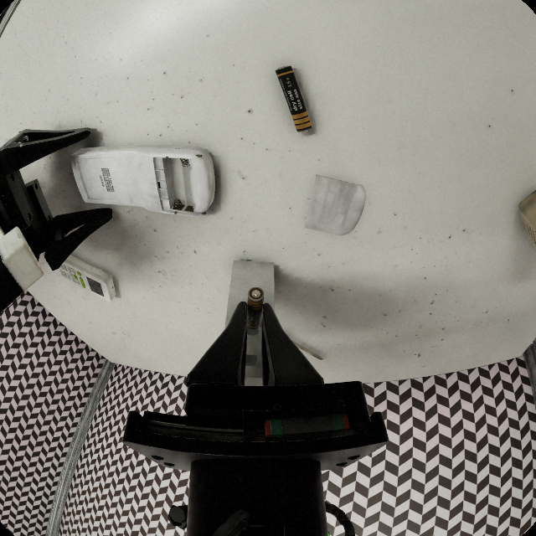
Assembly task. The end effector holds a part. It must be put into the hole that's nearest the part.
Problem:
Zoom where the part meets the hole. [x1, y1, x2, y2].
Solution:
[200, 260, 300, 360]
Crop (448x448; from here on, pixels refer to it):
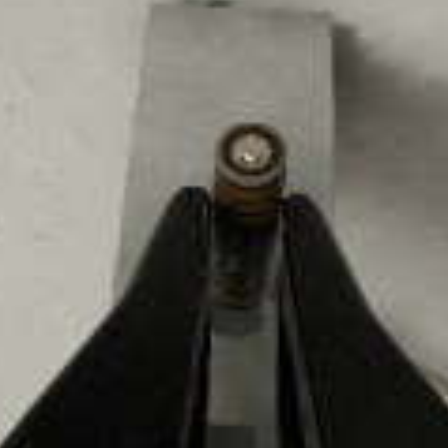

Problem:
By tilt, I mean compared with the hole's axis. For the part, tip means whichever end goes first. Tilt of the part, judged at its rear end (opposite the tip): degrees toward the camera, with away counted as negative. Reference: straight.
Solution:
5°

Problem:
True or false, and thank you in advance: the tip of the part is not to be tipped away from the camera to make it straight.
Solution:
True

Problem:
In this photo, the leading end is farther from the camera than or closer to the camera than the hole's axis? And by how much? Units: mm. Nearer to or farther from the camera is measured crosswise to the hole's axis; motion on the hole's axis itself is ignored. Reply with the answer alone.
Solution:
Farther, 2.7 mm
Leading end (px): [239, 287]
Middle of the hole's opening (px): [233, 306]
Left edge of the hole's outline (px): [197, 304]
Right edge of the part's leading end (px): [270, 288]
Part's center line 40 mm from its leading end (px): [250, 161]
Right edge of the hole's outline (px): [270, 308]
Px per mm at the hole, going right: 6.0
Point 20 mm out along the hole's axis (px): [236, 242]
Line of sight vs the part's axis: 26°
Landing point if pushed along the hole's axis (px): [239, 293]
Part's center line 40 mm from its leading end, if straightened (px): [247, 140]
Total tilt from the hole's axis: 5°
